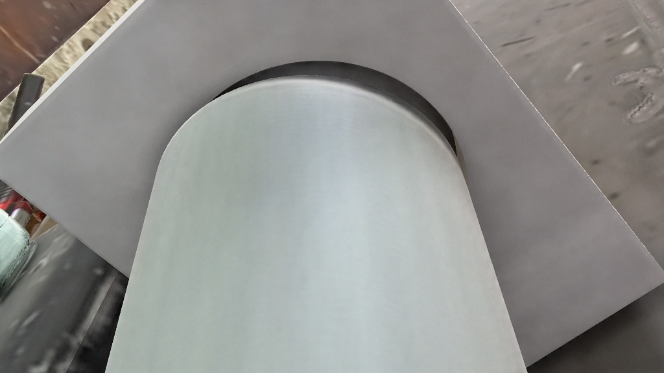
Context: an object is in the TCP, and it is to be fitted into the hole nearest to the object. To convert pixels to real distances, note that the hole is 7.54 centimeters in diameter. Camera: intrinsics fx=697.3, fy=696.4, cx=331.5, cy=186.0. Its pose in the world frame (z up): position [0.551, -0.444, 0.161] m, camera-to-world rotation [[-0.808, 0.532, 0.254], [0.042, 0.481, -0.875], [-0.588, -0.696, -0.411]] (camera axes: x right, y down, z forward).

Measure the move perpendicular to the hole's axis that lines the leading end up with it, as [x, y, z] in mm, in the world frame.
[-0.6, 0.0, -3.5]

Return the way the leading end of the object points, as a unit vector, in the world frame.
[-0.09, -0.99, 0.12]

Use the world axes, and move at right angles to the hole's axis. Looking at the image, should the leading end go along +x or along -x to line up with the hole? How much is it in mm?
0.6 mm -x

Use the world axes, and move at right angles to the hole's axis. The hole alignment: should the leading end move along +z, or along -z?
-z

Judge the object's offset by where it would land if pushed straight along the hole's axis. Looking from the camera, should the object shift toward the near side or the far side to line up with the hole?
Far side

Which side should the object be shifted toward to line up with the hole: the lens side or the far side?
the far side

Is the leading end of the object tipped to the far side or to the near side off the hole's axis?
near side

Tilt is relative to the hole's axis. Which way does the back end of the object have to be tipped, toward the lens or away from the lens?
Toward the lens
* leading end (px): x=310, y=209
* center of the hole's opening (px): x=320, y=203
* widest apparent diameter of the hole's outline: 299 px
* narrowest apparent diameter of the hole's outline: 258 px
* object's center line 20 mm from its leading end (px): x=312, y=267
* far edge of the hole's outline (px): x=325, y=321
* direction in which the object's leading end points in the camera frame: [-0.04, -0.61, 0.79]
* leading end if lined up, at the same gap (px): x=321, y=218
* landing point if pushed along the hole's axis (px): x=310, y=195
